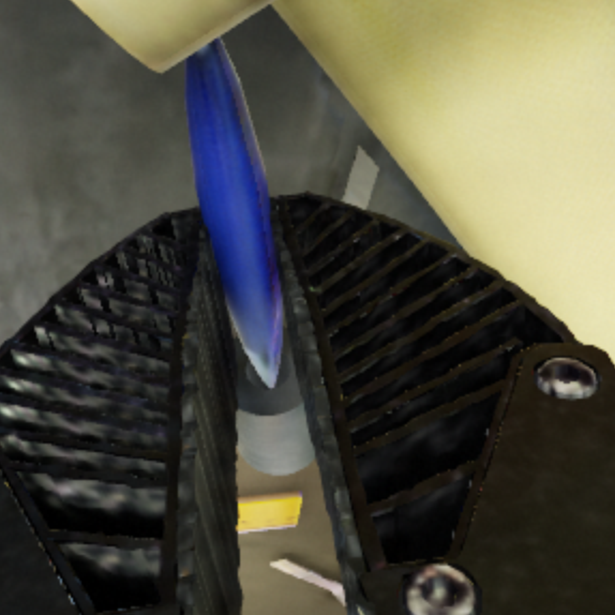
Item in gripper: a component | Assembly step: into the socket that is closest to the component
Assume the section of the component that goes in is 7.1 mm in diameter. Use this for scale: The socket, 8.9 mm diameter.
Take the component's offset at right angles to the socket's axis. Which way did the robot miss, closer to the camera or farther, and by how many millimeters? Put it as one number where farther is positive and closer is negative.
-5.8 mm
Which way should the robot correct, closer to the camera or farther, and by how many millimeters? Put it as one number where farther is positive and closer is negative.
+5.8 mm
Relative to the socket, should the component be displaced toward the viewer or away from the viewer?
Away from the viewer
